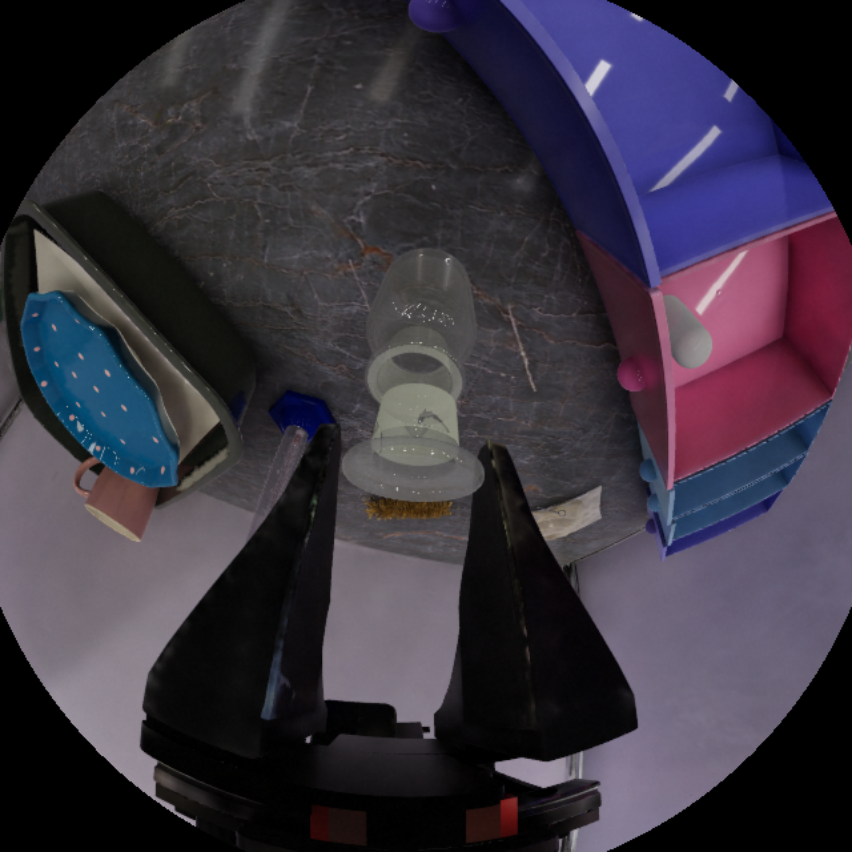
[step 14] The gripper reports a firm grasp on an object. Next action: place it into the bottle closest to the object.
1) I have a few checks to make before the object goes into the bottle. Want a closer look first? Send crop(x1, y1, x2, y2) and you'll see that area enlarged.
crop(310, 310, 520, 520)
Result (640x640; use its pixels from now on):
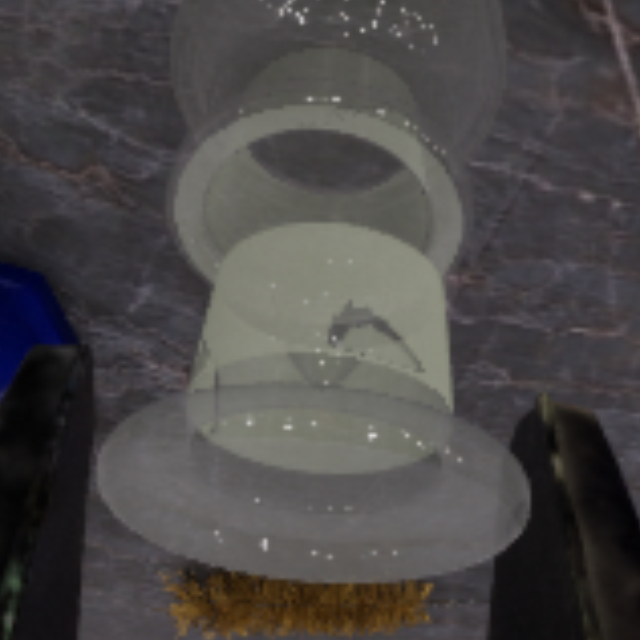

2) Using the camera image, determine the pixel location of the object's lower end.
(330, 292)

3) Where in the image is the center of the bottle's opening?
(316, 225)

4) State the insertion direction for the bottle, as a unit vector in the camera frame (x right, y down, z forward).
[0.05, -0.75, 0.66]

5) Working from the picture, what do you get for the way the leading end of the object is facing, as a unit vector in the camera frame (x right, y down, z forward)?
[0.06, -0.86, 0.50]

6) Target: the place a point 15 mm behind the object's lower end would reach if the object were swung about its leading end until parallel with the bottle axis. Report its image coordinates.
(318, 413)

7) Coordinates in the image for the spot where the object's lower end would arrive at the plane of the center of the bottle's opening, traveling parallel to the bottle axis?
(338, 207)

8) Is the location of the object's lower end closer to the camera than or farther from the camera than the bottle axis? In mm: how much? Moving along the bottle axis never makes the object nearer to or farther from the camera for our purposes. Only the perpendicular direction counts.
2.9 mm closer

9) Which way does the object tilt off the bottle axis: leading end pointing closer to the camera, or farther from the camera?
Closer

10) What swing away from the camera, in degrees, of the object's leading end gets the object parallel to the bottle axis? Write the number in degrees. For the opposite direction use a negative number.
+11.4
